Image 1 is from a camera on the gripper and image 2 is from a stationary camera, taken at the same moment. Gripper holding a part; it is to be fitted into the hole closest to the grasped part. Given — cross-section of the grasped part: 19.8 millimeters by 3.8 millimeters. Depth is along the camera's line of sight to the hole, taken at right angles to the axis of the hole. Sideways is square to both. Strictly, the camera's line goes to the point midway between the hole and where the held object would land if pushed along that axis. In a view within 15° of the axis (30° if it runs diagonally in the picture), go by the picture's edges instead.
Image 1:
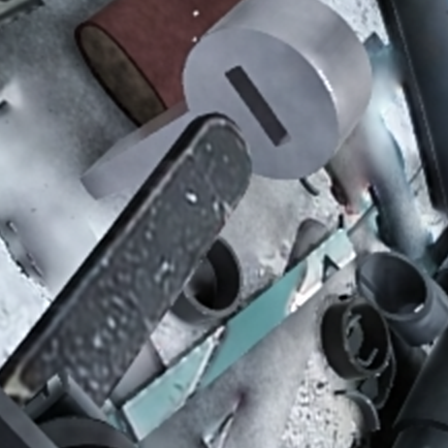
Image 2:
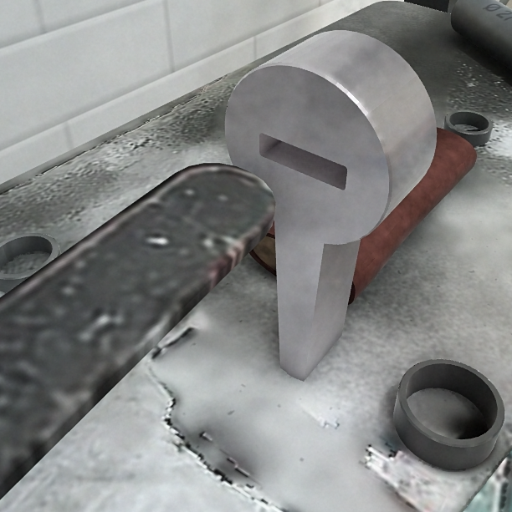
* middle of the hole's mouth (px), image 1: (258, 106)
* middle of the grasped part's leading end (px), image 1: (236, 132)
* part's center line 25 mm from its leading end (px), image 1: (187, 201)
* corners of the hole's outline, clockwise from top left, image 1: (223, 73), (239, 64), (293, 140), (275, 147)
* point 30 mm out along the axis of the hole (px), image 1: (196, 175)
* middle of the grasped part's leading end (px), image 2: (250, 178)
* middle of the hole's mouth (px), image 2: (301, 161)
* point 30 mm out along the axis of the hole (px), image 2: (206, 235)
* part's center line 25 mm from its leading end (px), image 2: (163, 251)
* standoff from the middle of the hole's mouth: 16.0 mm
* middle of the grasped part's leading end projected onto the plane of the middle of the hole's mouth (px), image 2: (298, 143)
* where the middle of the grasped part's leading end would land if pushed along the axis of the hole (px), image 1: (267, 97)

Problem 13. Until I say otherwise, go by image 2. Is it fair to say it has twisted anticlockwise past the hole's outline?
No

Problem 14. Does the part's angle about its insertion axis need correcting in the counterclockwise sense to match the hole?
Yes.

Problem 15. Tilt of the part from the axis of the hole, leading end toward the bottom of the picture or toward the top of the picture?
up

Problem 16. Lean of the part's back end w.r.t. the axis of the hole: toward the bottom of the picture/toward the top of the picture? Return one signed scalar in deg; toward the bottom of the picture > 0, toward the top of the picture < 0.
2

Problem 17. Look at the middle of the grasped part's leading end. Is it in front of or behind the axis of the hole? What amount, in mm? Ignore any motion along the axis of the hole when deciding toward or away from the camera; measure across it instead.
in front, 2.4 mm

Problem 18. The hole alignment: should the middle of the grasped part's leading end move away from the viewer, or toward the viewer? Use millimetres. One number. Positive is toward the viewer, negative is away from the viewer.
-2.4

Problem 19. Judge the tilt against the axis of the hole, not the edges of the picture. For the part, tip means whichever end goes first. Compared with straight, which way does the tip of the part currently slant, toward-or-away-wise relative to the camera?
Away from the camera

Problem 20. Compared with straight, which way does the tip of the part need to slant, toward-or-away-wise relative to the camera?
Toward the camera
